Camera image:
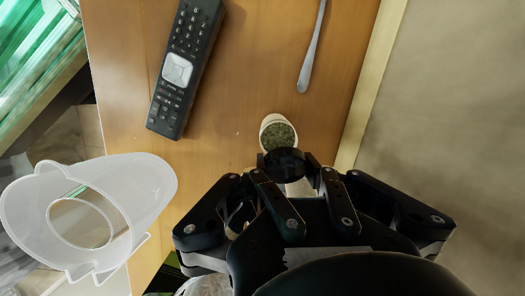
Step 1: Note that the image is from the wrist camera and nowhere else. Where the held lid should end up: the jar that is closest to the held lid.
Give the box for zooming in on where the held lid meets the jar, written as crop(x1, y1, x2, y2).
crop(240, 110, 360, 230)
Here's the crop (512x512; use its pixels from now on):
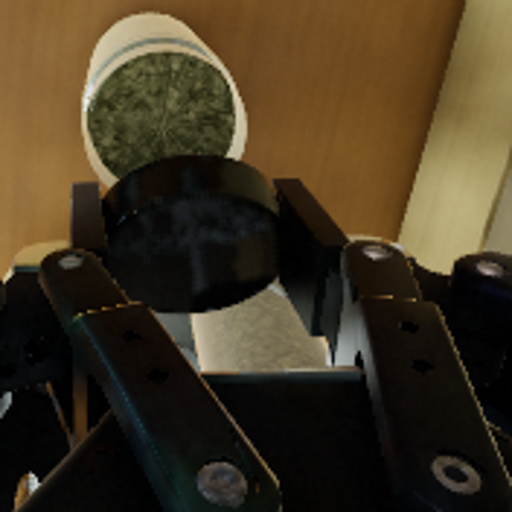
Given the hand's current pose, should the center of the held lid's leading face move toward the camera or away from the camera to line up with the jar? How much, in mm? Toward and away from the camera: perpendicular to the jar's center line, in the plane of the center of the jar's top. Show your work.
Leading end at [186, 220], jar at [162, 125]
Gap along the axis ≈ 12.0 mm
Pushed straight on, it lands at [182, 202]
Its miss has a component of 80.1 px away from the camera
Scale that way ≈ 3.71 px/mm
Offset = 80.1 / 3.71 = 21.6 mm
So: toward, 21.6 mm
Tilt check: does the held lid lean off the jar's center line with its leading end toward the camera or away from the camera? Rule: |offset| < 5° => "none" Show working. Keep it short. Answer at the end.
If it were straight, the held lid would be seen about 23° from end-on
It's seen about 50° from end-on
Its back end leans 50 - 23 = 27° away from the camera, so its leading end points toward the camera
So: toward
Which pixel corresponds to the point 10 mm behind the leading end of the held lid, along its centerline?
[192, 252]
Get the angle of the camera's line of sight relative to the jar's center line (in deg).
15°
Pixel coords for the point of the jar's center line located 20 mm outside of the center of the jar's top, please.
[168, 146]
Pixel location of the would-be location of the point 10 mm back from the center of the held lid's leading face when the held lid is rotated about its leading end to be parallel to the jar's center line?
[191, 236]
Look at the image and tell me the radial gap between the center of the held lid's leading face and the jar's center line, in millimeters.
21.6 mm
